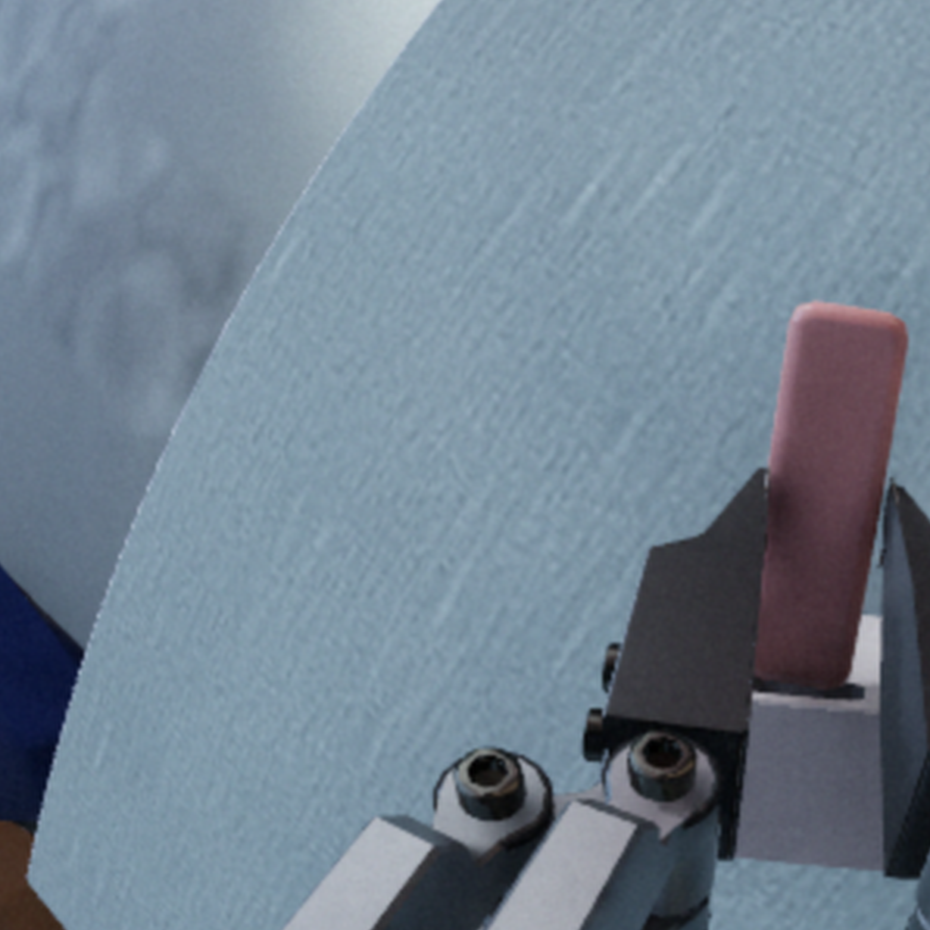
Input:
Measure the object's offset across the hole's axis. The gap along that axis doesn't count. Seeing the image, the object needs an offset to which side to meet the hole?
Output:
The right
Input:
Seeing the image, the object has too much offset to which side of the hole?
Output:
The left
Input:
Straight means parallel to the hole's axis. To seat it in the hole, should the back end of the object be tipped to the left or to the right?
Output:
left
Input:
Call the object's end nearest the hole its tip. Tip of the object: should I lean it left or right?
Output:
Right.
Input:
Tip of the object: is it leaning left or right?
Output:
Left.
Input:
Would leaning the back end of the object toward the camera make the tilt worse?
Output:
Yes
